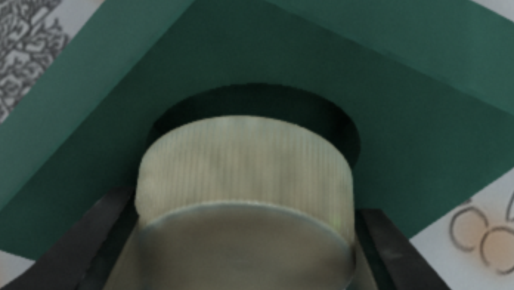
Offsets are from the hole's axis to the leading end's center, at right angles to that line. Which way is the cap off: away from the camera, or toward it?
away

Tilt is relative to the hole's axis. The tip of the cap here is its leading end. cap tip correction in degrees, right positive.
-3.6

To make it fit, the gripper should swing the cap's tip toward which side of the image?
Left

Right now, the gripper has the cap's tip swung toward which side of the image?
Right

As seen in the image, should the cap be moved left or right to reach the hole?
Right

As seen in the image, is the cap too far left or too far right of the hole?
Too far left

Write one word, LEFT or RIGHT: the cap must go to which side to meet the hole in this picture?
RIGHT
